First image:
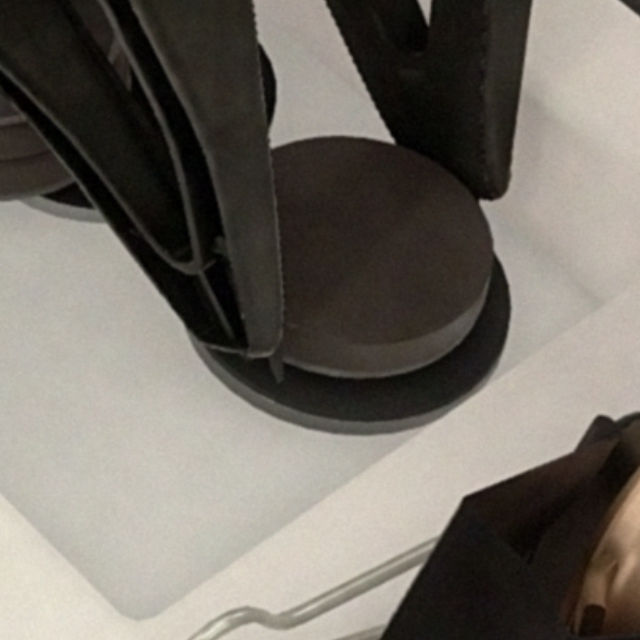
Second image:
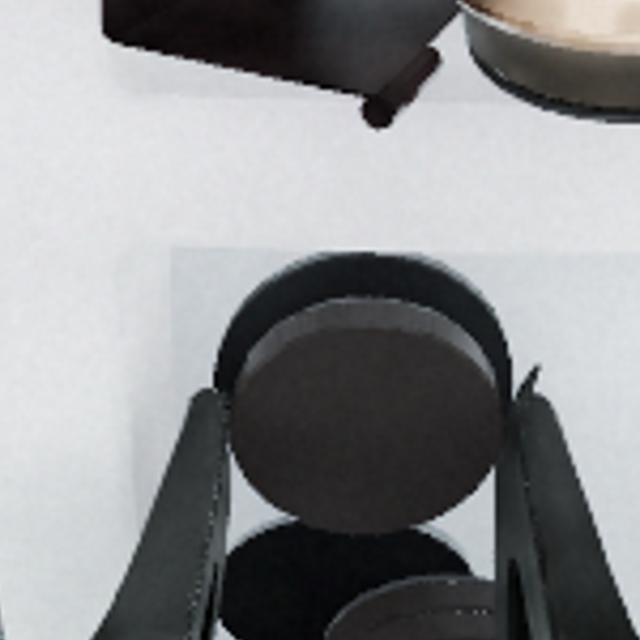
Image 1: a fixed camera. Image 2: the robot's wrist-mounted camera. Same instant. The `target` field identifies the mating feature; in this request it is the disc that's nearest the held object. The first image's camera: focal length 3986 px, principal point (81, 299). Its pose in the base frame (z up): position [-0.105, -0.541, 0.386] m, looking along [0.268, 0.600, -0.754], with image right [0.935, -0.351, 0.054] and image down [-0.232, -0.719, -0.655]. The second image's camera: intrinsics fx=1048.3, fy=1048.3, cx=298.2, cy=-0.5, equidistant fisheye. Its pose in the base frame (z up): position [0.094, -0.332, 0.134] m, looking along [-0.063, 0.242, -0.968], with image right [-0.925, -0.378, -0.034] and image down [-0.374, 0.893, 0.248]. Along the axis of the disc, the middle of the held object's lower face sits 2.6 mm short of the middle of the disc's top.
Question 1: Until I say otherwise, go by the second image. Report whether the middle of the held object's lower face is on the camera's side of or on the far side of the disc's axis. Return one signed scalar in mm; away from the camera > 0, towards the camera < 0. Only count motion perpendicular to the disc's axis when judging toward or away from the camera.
0
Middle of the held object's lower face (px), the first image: (346, 274)
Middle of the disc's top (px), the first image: (345, 288)
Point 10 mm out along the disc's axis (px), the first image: (353, 234)
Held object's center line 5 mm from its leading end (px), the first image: (351, 246)
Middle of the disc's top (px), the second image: (365, 393)
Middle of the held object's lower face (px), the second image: (366, 406)
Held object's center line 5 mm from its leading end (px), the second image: (366, 429)
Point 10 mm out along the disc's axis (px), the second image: (367, 440)
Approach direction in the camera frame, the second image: [0.03, -0.25, 0.97]
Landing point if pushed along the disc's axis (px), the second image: (365, 394)
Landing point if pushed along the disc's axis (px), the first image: (344, 288)
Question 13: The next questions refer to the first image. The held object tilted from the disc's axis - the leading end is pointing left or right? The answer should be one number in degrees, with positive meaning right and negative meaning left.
-1
